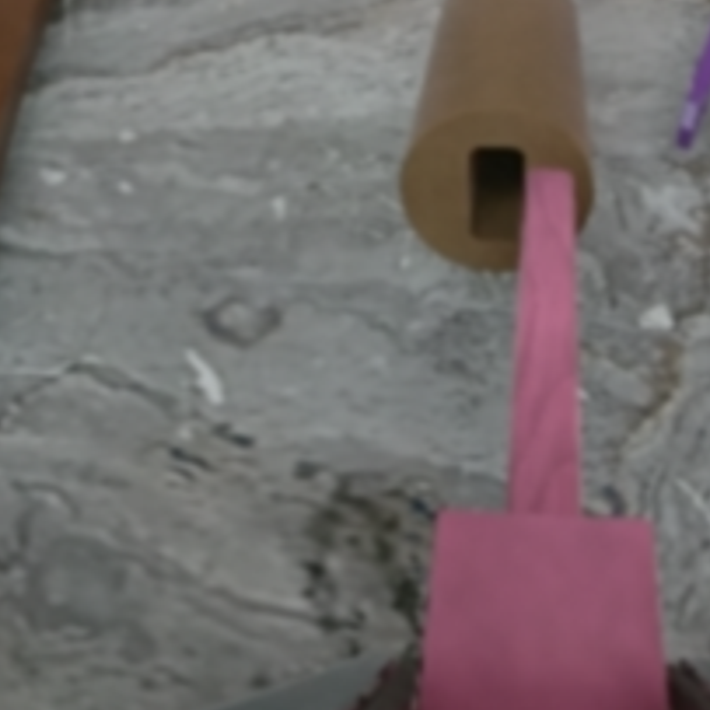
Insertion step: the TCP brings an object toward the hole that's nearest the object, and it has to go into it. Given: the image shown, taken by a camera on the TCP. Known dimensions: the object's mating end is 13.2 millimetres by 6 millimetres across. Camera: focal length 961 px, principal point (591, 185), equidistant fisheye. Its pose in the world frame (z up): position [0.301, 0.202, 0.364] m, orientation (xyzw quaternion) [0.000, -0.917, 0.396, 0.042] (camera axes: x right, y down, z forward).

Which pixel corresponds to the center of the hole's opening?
(496, 195)
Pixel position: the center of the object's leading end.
(547, 199)
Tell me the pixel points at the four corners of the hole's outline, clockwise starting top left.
(468, 146), (525, 147), (523, 241), (469, 240)
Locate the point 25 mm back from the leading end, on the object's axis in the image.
(544, 319)
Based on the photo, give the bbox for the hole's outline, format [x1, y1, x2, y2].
[468, 146, 525, 241]
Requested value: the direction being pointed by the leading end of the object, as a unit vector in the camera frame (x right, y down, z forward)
[-0.02, -0.51, 0.86]
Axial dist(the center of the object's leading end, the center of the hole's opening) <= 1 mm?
yes
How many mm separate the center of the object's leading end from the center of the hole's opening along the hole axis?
0.3 mm
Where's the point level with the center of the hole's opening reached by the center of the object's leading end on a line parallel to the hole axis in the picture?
(547, 198)
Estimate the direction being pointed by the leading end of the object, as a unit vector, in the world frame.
[-0.03, -0.98, -0.22]
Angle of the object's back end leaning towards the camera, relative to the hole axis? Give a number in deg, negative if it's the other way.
0.9
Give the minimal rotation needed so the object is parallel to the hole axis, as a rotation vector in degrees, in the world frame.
[-1, 0, 2]
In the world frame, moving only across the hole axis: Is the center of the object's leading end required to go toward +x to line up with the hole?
yes
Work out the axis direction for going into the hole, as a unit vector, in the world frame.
[0.00, -0.98, -0.20]
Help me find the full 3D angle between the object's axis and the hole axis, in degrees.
1.8
